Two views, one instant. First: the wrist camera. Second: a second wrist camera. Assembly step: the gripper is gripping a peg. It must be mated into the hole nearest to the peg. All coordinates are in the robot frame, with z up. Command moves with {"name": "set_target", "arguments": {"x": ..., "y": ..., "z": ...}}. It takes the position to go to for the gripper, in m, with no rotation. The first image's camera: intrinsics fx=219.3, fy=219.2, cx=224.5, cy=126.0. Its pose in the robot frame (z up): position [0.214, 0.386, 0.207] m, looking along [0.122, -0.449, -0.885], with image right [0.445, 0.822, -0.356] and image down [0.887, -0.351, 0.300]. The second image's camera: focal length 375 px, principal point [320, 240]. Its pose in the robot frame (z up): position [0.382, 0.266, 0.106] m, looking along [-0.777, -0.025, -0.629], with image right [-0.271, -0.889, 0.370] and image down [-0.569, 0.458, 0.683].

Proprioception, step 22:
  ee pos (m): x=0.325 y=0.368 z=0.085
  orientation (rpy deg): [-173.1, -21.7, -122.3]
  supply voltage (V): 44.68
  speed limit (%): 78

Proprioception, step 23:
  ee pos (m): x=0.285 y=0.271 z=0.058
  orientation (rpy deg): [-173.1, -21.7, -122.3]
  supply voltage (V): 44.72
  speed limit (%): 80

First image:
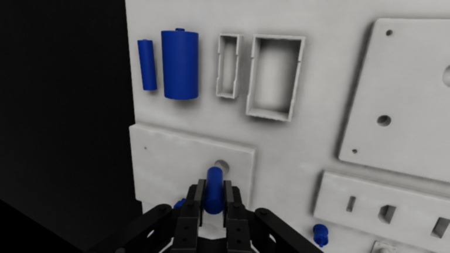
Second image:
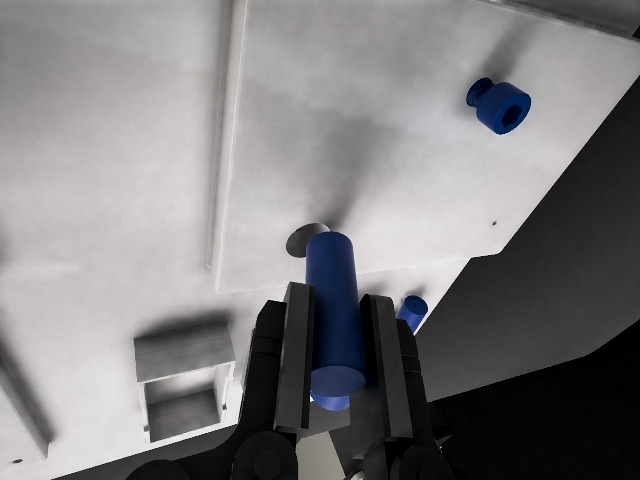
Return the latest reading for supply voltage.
44.72 V
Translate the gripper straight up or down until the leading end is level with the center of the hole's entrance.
{"name": "set_target", "arguments": {"x": 0.285, "y": 0.271, "z": 0.050}}
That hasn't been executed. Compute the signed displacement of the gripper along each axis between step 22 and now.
x=-0.040 y=-0.097 z=-0.027
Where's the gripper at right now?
x=0.285 y=0.271 z=0.058
